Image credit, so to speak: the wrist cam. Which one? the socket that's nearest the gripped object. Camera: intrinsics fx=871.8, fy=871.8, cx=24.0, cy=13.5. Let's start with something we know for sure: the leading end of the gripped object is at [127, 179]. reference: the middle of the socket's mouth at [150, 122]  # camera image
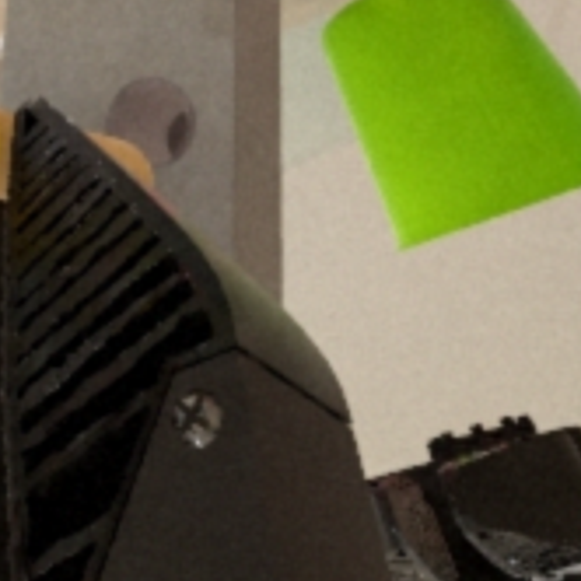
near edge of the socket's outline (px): [189, 131]
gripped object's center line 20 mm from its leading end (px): [72, 168]
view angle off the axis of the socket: 19°
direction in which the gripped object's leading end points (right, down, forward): [0.55, 0.24, 0.80]
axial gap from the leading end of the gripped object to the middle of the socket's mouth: 17.2 mm
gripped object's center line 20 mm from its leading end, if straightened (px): [86, 172]
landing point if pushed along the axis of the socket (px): [156, 183]

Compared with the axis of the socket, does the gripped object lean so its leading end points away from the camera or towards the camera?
towards

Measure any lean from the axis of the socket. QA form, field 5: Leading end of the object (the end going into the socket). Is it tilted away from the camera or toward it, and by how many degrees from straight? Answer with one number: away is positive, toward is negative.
-8°

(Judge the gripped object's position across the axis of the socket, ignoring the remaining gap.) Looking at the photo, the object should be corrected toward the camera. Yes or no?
No

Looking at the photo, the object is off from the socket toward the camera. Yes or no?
Yes

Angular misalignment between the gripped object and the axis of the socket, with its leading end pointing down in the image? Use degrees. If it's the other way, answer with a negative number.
0
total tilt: 8°
